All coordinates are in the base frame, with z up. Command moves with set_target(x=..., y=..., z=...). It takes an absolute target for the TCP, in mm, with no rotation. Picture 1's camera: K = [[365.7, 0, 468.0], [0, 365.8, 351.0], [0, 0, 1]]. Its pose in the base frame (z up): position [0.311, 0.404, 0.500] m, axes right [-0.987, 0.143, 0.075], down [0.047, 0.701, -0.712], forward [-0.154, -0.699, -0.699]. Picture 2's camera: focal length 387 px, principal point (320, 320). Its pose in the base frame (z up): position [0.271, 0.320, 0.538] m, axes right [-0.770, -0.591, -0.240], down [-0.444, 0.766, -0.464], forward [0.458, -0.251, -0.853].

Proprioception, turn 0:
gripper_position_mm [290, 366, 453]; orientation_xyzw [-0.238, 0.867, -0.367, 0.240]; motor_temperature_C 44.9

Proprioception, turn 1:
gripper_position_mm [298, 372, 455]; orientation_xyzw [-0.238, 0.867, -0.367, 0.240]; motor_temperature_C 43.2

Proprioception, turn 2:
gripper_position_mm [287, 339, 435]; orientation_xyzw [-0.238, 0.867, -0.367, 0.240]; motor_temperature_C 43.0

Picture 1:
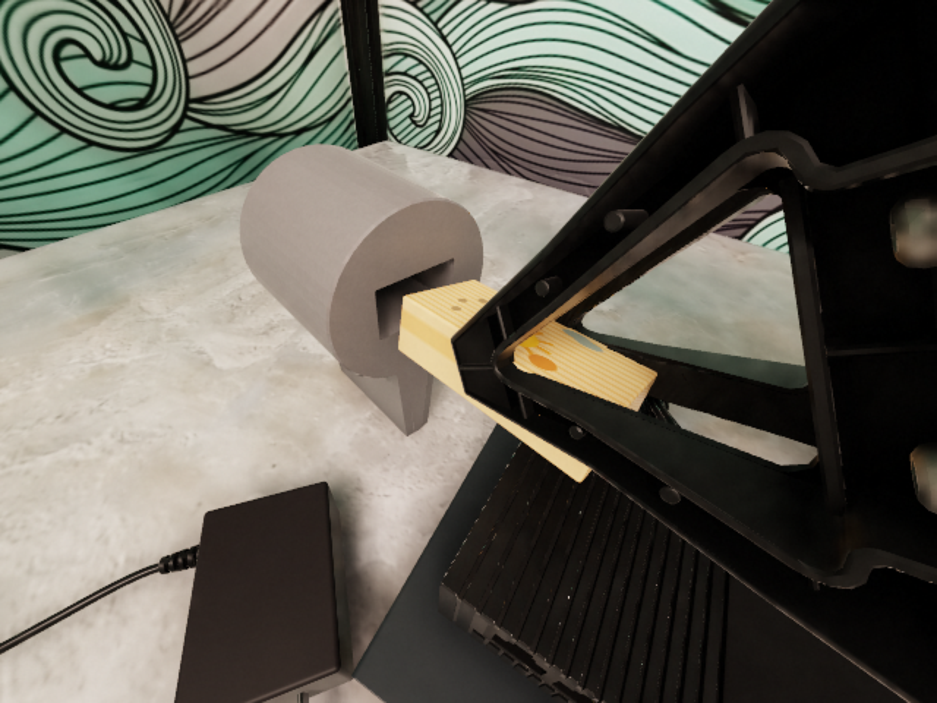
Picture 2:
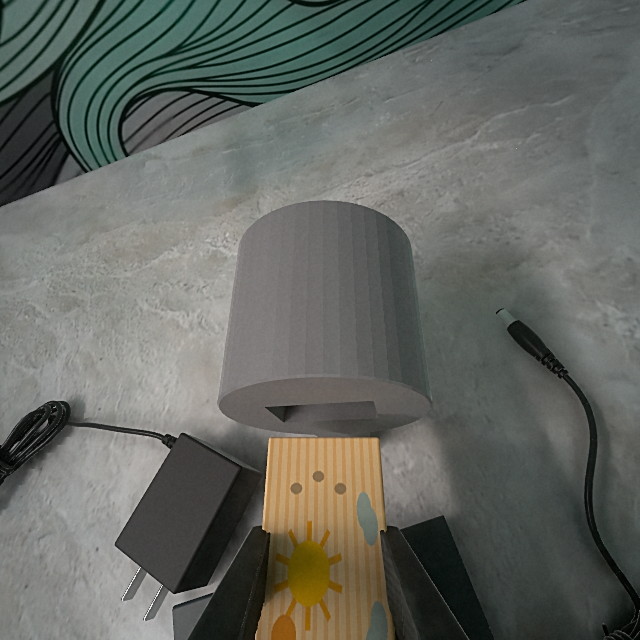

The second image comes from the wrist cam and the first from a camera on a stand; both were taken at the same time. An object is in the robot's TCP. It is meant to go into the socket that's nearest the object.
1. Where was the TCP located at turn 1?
[298, 372, 455]
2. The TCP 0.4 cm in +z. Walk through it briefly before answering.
Now at [287, 339, 435]
Move by [0, 0, 4]
x: 287 + 0 = 287
y: 339 + 0 = 339
z: 435 + 4 = 439
Answer: set_target(x=287, y=339, z=439)
